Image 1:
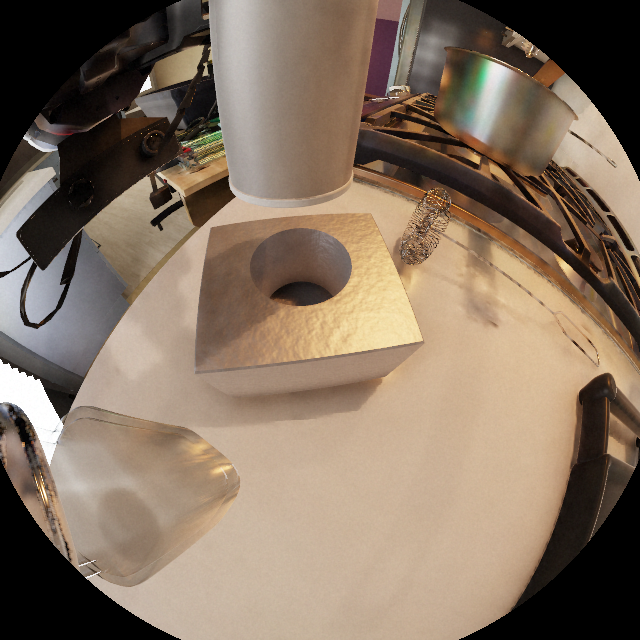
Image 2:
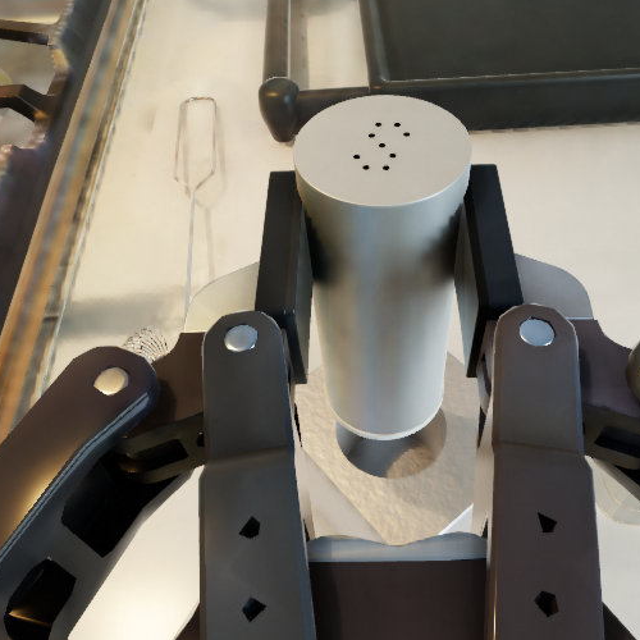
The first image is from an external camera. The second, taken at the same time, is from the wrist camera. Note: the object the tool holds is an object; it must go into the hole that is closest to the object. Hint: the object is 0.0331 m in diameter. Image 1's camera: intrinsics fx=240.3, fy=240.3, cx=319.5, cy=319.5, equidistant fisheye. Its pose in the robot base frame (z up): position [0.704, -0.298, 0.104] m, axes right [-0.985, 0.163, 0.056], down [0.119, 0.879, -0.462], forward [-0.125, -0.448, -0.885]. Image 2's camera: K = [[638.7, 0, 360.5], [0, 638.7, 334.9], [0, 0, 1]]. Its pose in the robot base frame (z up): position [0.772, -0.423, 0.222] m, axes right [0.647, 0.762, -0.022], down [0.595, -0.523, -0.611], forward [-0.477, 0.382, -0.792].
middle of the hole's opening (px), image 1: (300, 261)
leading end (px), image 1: (290, 175)
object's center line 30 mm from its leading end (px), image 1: (290, 65)
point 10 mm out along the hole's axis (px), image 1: (300, 240)
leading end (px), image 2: (383, 387)
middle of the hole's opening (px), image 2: (391, 426)
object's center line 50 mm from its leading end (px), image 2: (383, 262)
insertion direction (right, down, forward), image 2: [0.02, 0.61, 0.79]
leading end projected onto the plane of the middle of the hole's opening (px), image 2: (383, 440)
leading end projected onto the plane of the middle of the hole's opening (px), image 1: (293, 251)
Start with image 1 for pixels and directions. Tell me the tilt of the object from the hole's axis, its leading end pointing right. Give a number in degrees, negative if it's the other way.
0
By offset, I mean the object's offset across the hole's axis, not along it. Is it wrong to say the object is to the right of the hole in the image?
Yes
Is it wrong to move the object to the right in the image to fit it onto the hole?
No
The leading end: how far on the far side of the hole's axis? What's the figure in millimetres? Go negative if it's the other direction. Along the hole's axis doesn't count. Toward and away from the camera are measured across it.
5
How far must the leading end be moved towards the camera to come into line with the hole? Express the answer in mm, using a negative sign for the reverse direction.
5
